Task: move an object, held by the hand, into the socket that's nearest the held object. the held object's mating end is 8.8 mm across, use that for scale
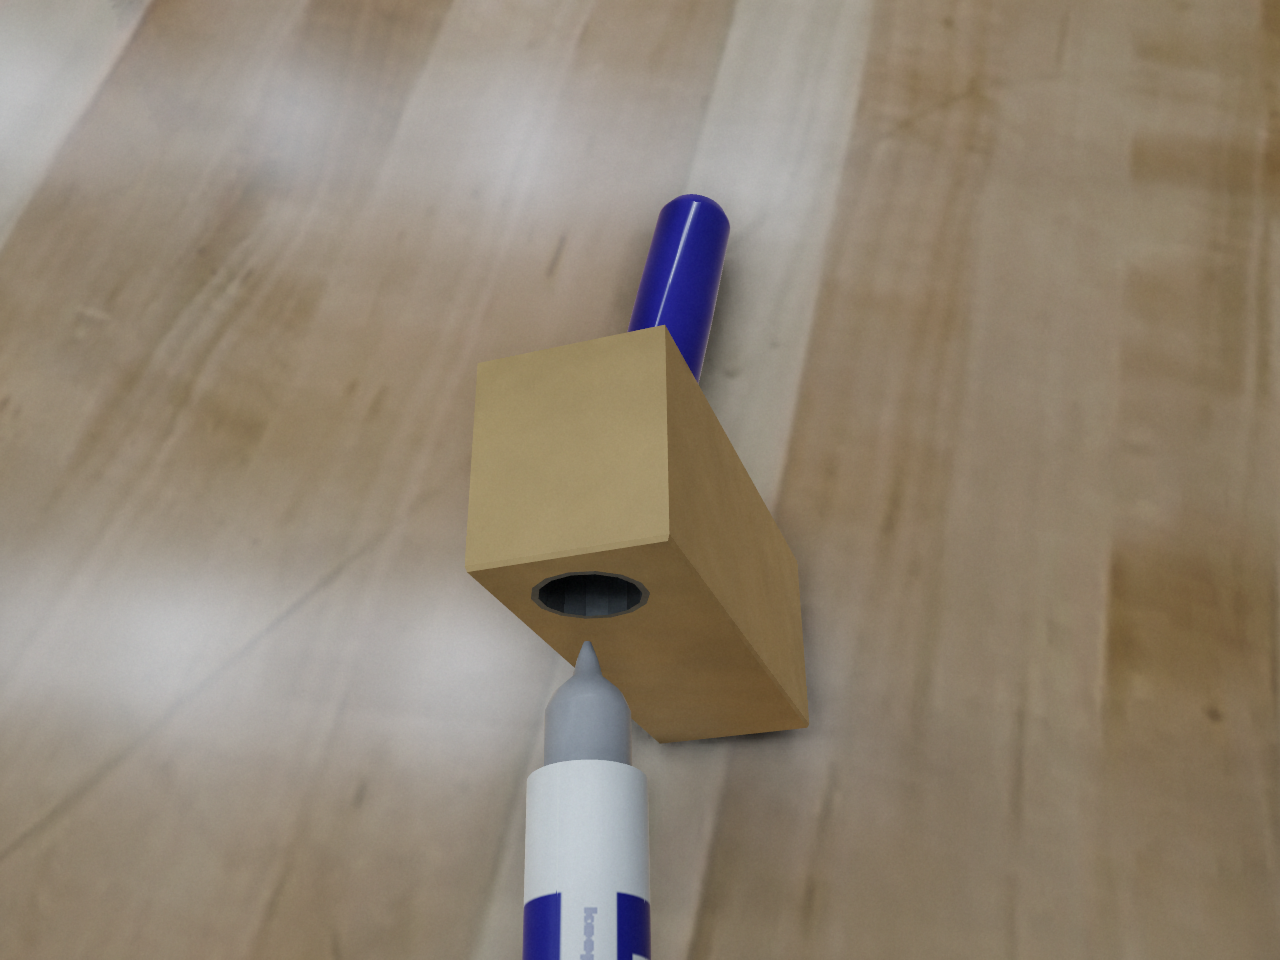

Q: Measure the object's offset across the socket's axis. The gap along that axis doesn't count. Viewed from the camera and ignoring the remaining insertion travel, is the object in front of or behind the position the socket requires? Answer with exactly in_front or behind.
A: behind
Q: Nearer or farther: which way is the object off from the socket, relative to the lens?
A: Farther
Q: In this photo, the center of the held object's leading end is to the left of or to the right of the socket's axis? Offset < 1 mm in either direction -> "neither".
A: neither
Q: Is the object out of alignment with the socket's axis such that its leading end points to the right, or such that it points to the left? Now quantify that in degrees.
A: Left, 1°
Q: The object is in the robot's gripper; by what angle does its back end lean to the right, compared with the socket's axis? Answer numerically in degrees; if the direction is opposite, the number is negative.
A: 1
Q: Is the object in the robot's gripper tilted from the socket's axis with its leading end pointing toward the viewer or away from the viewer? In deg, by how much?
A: Away, 5°
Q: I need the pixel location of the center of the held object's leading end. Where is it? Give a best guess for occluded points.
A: [587, 642]
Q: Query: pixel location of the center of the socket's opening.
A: [590, 595]
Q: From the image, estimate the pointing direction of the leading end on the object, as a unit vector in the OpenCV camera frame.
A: [-0.02, -0.84, 0.55]
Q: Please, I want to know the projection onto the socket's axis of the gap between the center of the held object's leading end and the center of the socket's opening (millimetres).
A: 4 mm
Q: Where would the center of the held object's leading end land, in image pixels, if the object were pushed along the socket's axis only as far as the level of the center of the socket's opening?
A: [587, 608]
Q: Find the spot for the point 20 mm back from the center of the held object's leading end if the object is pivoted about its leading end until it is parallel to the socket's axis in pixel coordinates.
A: [584, 838]
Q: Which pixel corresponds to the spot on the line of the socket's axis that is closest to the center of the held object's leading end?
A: [589, 630]
